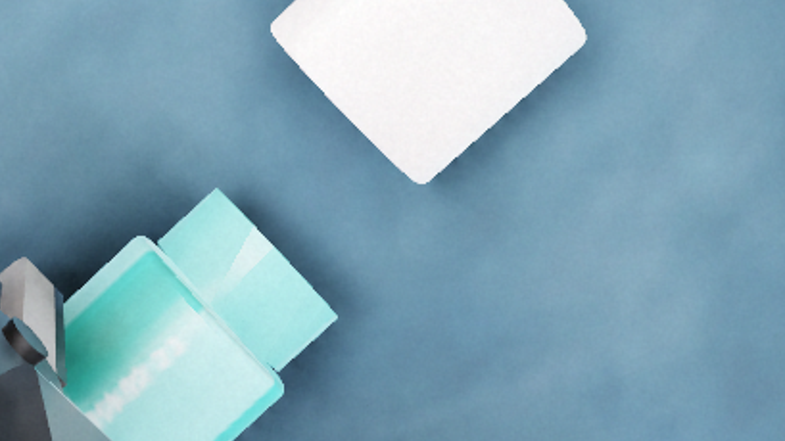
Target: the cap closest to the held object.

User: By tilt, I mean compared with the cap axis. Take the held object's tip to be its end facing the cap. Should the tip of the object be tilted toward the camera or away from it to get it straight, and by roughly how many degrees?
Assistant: Toward the camera, 9°

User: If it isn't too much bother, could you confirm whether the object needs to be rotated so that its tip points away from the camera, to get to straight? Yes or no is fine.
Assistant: No

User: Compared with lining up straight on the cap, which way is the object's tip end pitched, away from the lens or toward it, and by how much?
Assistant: Away from the lens, 9°

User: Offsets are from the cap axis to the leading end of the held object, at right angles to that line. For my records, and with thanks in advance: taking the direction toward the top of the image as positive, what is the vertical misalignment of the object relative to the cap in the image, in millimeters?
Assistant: -7.3 mm

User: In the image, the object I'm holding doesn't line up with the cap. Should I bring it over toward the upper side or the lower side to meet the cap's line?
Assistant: upper
